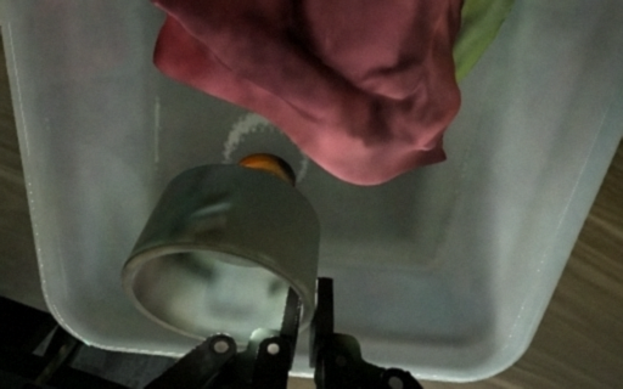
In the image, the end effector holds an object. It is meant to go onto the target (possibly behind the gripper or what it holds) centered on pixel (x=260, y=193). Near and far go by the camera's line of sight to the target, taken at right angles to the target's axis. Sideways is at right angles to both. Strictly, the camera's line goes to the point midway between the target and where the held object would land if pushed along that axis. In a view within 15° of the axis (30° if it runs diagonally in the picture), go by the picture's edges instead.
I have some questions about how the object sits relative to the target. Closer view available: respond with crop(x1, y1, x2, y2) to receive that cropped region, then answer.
crop(120, 80, 370, 330)
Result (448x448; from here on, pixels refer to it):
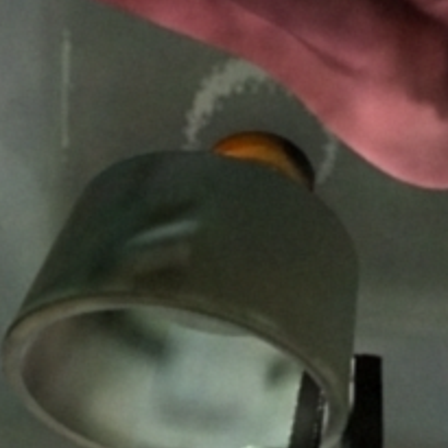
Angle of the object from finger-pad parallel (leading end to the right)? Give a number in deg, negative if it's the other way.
0
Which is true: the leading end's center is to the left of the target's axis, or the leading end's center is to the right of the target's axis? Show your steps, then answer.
Leading end at [216, 261], target at [250, 204]
Gap along the axis ≈ 54.0 mm
Pushed straight on, it lands at [239, 199]
Its miss has a component of 12.0 px to the left
Scale that way ≈ 2.7 px/mm
Offset = 12.0 / 2.7 = 4.4 mm
=> Left
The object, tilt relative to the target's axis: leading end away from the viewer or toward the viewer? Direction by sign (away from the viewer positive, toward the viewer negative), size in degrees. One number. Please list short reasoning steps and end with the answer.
If it were straight, the object would be seen about 27° from end-on
It's seen about 52° from end-on
Its back end leans 52 - 27 = 25° away from the viewer, so its leading end points toward the viewer
=> -25
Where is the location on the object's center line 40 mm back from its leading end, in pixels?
[182, 382]
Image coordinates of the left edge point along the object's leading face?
[67, 220]
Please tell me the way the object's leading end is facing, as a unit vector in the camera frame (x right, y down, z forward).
[0.08, -0.70, 0.71]
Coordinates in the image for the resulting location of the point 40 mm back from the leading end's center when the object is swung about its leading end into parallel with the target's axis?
[190, 334]
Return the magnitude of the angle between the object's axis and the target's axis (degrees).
25°
